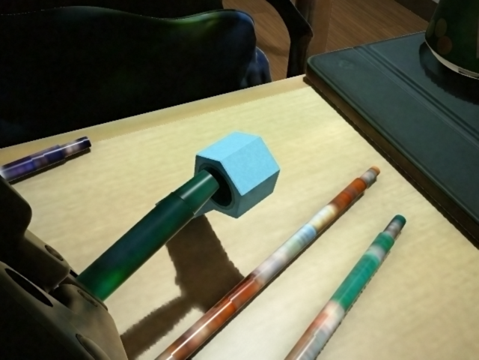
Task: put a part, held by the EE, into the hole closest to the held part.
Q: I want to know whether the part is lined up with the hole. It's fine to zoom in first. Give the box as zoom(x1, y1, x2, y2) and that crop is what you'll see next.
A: zoom(100, 120, 280, 300)
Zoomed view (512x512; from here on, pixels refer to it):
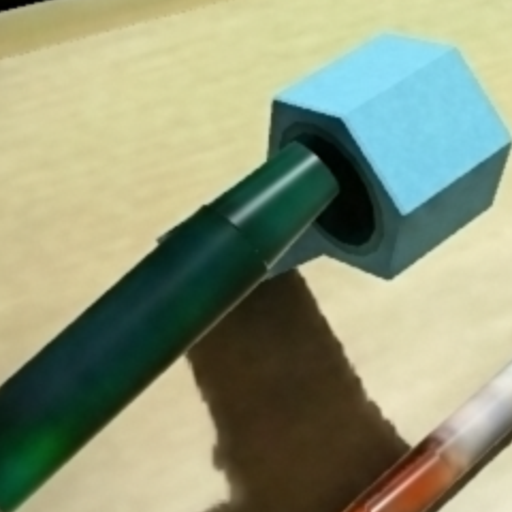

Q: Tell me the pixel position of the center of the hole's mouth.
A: (329, 190)

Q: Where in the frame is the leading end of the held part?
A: (316, 166)

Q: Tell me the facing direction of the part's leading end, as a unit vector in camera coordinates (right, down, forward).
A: [0.70, -0.65, 0.29]

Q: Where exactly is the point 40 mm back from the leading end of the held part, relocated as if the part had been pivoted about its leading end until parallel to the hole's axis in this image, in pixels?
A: (44, 338)

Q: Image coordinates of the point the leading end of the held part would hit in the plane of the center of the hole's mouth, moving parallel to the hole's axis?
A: (330, 157)

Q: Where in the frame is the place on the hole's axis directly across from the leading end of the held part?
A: (315, 199)

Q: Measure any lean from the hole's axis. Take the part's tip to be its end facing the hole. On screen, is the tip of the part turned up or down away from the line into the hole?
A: up

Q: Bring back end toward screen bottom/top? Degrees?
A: Toward screen top, 9°

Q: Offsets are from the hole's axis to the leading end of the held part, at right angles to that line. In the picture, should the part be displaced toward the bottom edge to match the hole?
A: Yes

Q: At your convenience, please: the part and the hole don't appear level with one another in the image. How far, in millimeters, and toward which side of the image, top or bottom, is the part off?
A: Toward the top, 3.5 mm

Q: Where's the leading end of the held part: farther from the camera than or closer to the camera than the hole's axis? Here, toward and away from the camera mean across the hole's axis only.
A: closer

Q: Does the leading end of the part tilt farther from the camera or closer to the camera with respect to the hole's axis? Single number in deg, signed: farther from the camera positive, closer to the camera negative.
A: -14

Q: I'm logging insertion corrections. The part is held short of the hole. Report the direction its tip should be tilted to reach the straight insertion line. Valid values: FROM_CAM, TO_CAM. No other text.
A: FROM_CAM

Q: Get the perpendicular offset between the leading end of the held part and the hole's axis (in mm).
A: 6.1 mm

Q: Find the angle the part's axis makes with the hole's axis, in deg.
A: 17°
